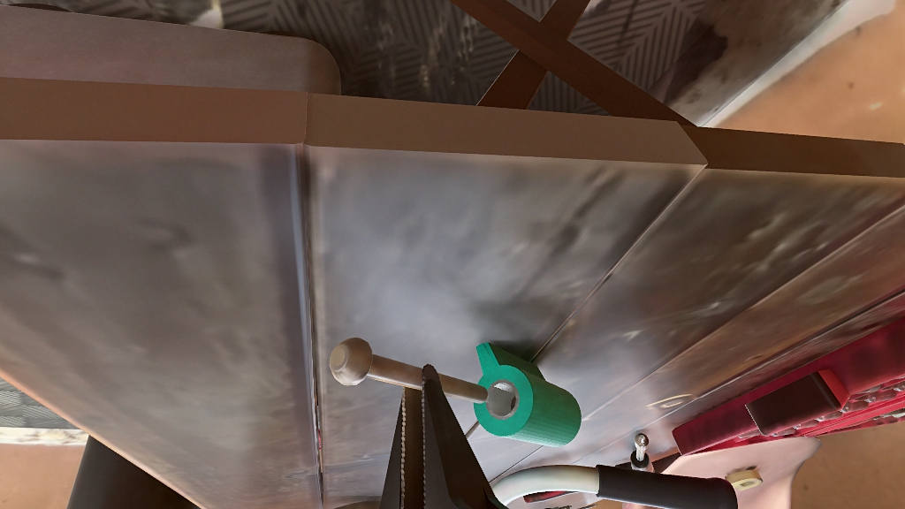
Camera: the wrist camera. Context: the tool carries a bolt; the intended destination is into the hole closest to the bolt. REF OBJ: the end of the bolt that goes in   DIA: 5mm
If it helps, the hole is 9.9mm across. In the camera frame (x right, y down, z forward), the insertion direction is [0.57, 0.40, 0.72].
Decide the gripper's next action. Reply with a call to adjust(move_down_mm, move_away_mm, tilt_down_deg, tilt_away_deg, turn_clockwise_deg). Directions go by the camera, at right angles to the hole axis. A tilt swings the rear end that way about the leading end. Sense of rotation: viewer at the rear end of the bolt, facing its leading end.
adjust(-0.6, 0.0, -1, 1, 0)
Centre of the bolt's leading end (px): [481, 394]
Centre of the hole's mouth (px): [501, 399]
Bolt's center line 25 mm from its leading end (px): [429, 381]
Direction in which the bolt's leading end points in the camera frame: [0.56, 0.37, 0.74]
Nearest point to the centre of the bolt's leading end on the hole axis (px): [481, 392]
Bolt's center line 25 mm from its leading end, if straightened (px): [428, 378]
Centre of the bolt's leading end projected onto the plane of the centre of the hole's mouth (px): [501, 401]
